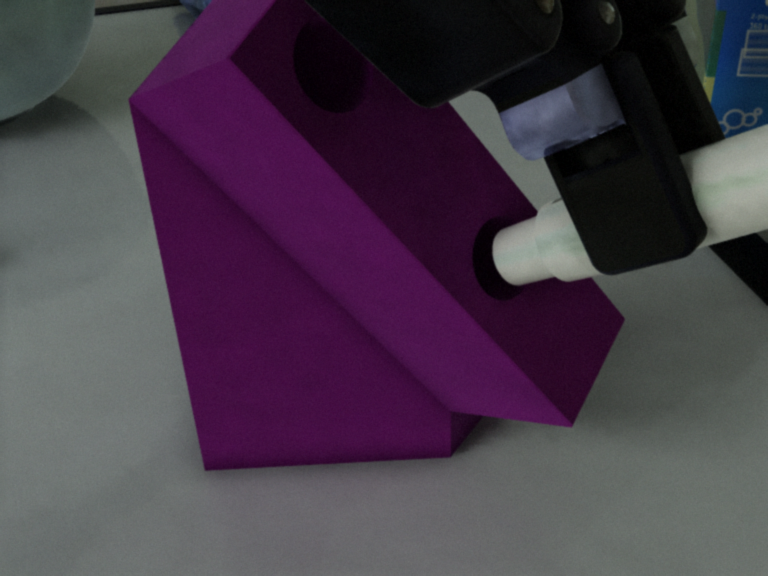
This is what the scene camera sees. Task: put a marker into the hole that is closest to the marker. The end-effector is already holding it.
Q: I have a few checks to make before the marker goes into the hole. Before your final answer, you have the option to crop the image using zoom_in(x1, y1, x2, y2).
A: zoom_in(398, 100, 768, 470)
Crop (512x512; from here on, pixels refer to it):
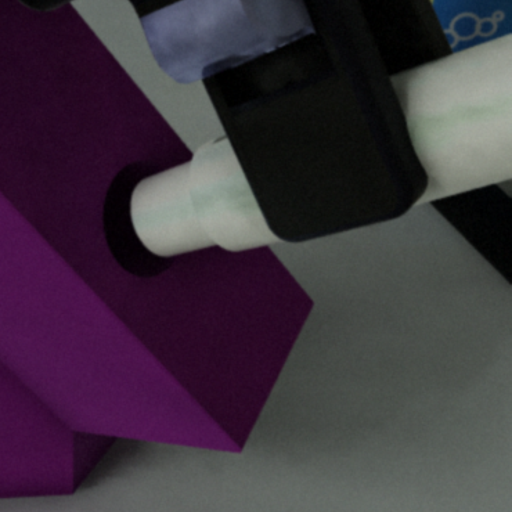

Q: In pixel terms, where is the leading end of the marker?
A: (154, 218)

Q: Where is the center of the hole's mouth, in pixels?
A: (145, 219)

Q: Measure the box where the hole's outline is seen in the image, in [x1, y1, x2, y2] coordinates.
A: [102, 160, 186, 277]

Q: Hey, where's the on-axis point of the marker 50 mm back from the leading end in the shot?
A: (438, 129)

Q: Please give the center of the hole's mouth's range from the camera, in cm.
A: 21.7 cm

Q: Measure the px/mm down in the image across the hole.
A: 6.1

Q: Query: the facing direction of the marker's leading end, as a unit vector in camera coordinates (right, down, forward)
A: [-0.67, 0.22, 0.71]

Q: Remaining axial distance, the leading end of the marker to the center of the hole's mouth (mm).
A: 2 mm

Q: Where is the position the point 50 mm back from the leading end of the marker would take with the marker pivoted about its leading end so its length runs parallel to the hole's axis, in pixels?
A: (427, 204)

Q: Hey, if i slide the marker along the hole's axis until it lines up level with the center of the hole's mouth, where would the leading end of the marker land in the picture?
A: (144, 218)

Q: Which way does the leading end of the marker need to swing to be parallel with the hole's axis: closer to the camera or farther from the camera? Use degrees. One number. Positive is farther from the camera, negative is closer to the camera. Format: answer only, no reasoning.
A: 6.3
